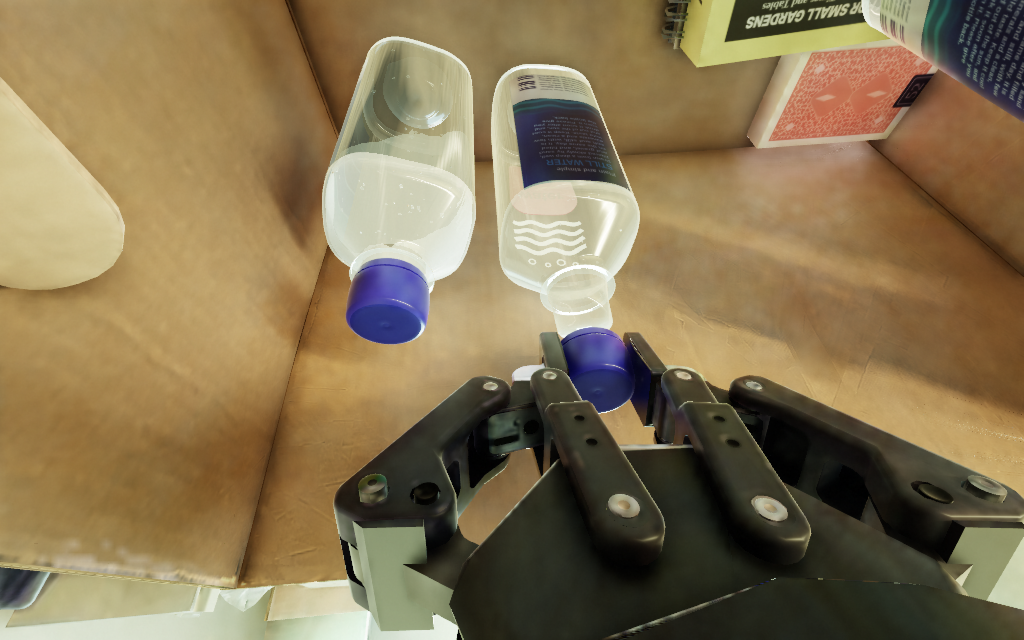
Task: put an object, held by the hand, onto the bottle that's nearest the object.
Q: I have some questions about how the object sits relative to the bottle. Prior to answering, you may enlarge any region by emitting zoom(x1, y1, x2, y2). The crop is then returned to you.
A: zoom(530, 280, 670, 420)
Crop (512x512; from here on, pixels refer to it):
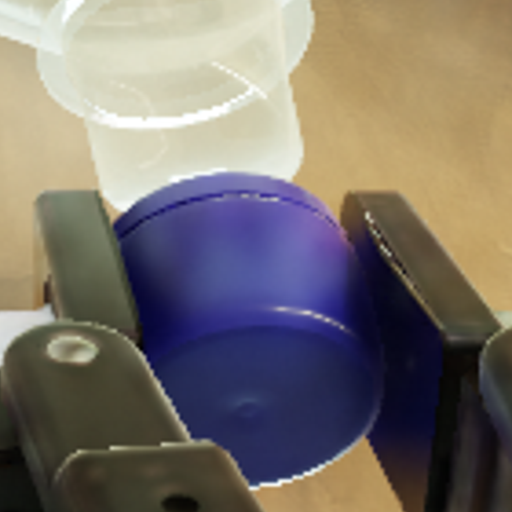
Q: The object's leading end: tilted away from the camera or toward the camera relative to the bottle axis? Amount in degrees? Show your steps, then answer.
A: If it were straight, the object would be seen about 60° from end-on
It's seen about 45° from end-on
Its back end leans 60 - 45 = 15° toward the camera, so its leading end points away from the camera
=> away, 15°
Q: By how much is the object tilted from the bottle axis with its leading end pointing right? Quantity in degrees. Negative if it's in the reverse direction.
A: 0
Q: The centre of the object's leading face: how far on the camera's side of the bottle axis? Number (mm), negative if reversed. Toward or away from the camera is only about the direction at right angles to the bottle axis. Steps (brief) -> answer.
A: Leading end at (217, 261), bottle at (200, 168)
Gap along the axis ≈ 8.7 mm
Pushed straight on, it lands at (203, 198)
Its miss has a component of 29.7 px away from the camera
Scale that way ≈ 4.77 px/mm
Offset = 29.7 / 4.77 = 6.2 mm
=> -6.2
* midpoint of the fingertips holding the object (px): (212, 262)
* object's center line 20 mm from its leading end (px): (245, 398)
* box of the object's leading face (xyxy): [90, 166, 344, 347]
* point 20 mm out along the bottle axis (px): (233, 322)
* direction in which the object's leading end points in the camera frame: [0.00, -0.64, 0.77]
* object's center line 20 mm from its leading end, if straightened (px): (251, 422)
